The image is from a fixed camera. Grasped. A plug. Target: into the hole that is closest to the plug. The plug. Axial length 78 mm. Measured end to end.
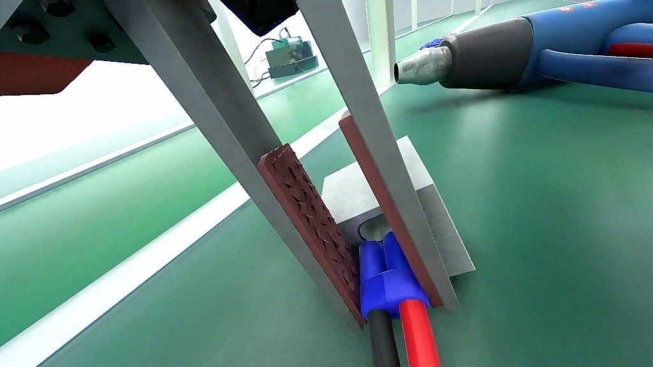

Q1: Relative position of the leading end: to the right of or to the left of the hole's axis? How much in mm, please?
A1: left, 2.6 mm

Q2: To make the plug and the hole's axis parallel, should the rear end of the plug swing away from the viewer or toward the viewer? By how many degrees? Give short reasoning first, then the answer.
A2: If it were straight, the plug would be seen about 48° from end-on
It's seen about 45° from end-on
Its rear end leans 48 - 45 = 3° toward the viewer, so its leading end points away from the viewer
Answer: away, 3°

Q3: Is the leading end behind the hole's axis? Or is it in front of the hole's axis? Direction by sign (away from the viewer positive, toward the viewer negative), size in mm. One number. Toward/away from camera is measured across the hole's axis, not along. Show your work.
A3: Leading end at (382, 243), hole at (387, 226)
Gap along the axis ≈ 1.3 mm
Pushed straight in, it lands at (382, 240)
Its miss has a component of 13.8 px away from the viewer
Scale that way ≈ 2.1 px/mm
Offset = 13.8 / 2.1 = 6.6 mm
Answer: 6.6
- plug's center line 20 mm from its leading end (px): (391, 295)
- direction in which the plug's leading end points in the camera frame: [0.08, -0.50, 0.86]
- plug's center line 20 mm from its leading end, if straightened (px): (391, 298)
